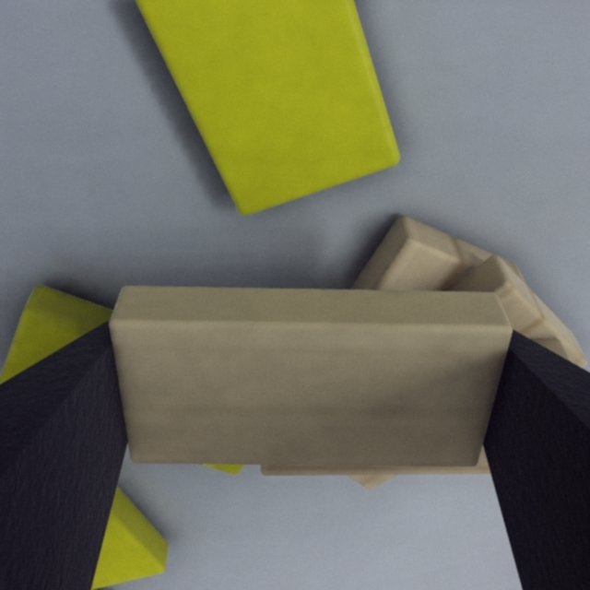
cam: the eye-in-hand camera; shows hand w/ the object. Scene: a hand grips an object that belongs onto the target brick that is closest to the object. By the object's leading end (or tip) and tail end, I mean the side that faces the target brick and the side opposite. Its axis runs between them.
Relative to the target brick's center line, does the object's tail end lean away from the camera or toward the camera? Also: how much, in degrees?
toward, 3 degrees

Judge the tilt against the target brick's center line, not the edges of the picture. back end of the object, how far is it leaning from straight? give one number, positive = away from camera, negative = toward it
-3°

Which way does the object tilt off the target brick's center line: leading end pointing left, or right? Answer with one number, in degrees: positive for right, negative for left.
0

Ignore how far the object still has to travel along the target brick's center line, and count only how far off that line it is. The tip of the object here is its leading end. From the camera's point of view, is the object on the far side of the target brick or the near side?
The near side

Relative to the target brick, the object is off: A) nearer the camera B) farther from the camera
A

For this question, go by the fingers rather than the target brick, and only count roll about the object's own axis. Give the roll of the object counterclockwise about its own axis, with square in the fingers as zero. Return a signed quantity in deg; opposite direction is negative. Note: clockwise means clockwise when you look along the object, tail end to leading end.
0

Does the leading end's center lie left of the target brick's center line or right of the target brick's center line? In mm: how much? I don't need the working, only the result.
left, 11 mm

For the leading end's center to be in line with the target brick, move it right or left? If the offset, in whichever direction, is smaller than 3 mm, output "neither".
right
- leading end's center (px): (306, 360)
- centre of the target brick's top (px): (410, 428)
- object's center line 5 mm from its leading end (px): (308, 390)
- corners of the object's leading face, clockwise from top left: (121, 283), (497, 289), (465, 426), (140, 422)
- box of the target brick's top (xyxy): [257, 372, 581, 478]
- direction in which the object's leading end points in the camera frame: [-0.01, -0.56, 0.83]
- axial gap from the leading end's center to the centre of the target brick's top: 3 mm
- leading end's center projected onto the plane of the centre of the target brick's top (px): (305, 342)
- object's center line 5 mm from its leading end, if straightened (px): (308, 392)
